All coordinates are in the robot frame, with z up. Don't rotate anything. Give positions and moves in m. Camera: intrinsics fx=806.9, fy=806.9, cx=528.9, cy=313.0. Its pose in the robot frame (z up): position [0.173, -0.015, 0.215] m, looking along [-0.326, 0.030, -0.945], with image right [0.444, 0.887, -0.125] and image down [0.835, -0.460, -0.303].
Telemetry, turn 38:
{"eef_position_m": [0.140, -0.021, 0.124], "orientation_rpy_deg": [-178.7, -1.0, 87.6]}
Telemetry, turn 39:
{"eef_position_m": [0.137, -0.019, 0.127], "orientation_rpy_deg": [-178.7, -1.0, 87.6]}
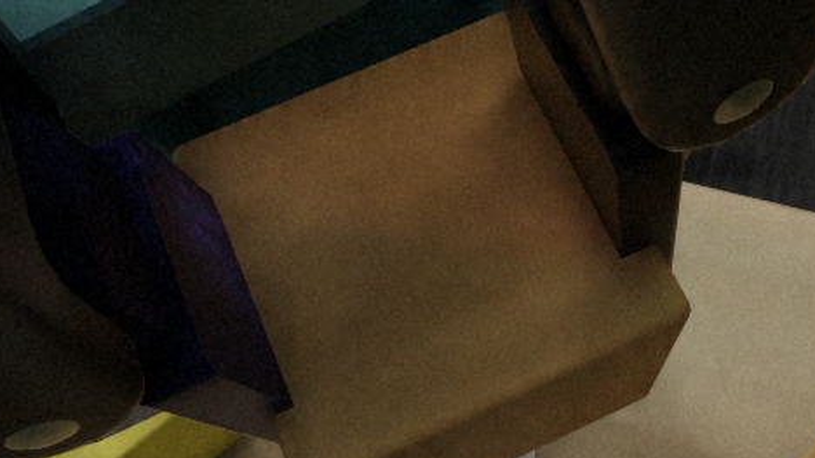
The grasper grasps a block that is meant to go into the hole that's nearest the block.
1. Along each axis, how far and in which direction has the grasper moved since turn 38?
[-0.003, 0.002, 0.003]

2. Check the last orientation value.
[-178.7, -1.0, 87.6]

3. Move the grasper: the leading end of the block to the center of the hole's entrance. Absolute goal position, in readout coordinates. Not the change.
[0.134, -0.019, 0.128]
